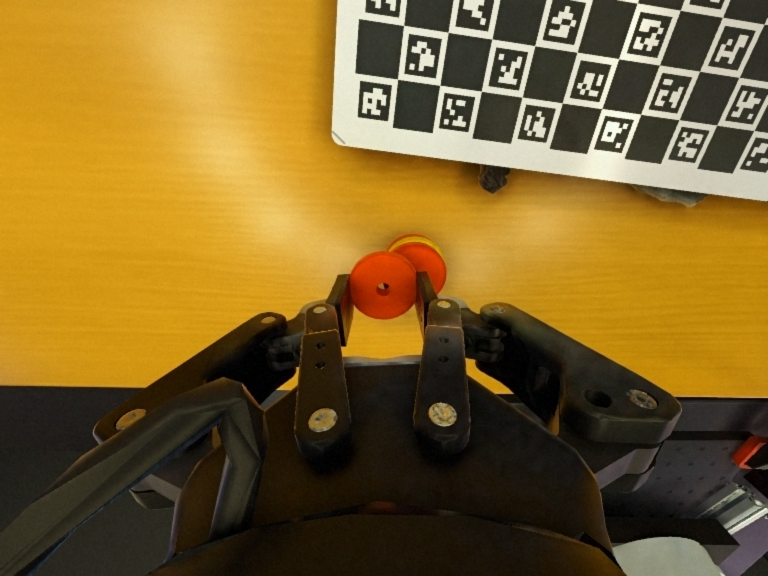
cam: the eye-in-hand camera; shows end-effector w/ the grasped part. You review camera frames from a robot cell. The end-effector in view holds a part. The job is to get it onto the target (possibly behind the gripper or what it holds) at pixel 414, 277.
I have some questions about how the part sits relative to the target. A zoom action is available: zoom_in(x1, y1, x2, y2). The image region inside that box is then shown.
zoom_in(260, 190, 460, 390)
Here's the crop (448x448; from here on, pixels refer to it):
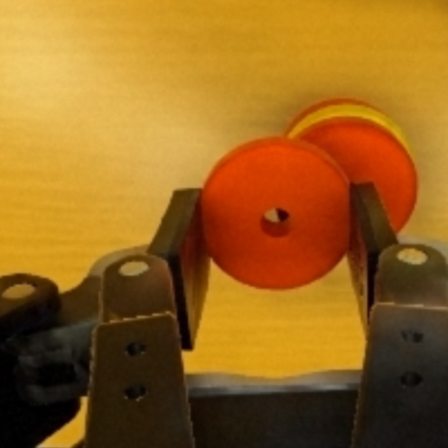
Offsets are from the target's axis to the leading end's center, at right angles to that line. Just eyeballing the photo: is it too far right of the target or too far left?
It's too far left.
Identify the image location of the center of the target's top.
(346, 194)
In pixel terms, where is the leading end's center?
(276, 208)
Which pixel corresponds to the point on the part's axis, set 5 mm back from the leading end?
(276, 216)
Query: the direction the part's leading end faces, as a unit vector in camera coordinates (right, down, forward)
[0.00, -0.42, 0.91]
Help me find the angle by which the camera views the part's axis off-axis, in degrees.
24°
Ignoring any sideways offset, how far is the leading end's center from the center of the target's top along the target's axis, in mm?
7.8 mm
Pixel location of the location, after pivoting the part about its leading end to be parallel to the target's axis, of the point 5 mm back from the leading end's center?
(276, 216)
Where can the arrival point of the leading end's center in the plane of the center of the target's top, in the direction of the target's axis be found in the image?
(276, 195)
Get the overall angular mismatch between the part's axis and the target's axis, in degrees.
1°
